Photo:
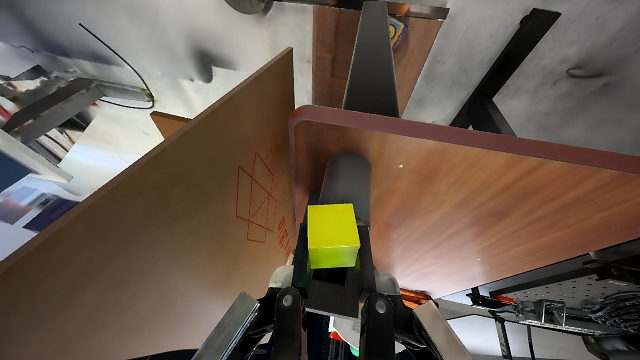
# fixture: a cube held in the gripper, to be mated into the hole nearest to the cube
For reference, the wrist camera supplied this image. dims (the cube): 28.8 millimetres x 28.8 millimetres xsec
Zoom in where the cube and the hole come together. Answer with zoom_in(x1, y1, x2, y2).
zoom_in(270, 180, 400, 310)
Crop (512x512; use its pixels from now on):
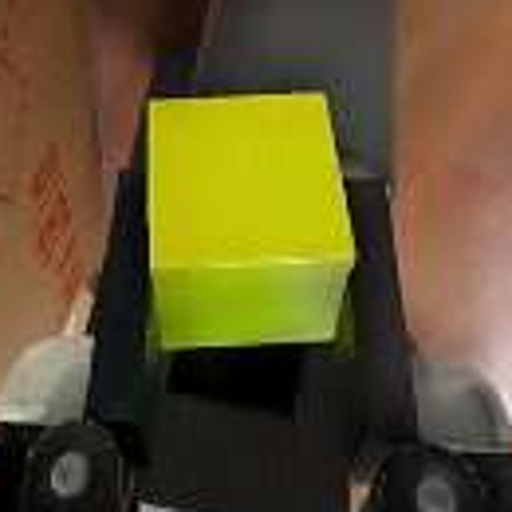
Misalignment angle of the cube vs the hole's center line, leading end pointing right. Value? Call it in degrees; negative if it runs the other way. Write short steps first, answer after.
Leading end at [240, 263]
30 mm back along its center line: [244, 172]
If it were straight, that would be at [243, 187]
The difference has a component of 0.0 px left
At about 6.74 px/mm, that's 0.0 / 6.74 = 0.0 mm
Its tail end leans asin(0.0 / 30) = 0° that way
So: 0
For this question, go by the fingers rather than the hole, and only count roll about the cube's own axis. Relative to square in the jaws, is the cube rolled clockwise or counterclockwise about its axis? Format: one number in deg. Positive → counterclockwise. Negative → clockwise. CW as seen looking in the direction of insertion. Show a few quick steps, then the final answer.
Across its leading end, its midline runs from [158, 267] to [321, 258]
Square in the fingers, that would run from [159, 259] to [321, 267]
So it's rolled about 6° counterclockwise
So: +6
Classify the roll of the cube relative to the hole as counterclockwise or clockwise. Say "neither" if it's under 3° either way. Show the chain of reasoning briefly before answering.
Across its leading end, its midline runs from [158, 267] to [321, 258]
Matched to the hole, that would run from [160, 250] to [321, 276]
So it's rolled about 13° counterclockwise
So: Counterclockwise
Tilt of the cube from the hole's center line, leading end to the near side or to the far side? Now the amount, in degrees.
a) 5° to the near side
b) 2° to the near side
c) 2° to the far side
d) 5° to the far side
a
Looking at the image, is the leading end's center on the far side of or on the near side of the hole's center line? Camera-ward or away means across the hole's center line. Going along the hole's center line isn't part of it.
Near side
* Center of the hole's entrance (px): [238, 329]
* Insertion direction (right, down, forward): [0.02, 0.63, 0.78]
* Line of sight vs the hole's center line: 16°
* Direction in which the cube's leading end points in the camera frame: [0.02, 0.69, 0.72]
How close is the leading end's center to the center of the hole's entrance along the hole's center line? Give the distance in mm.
Can't tell exactly from this far: probably 43 to 64 mm. A closer look would help.
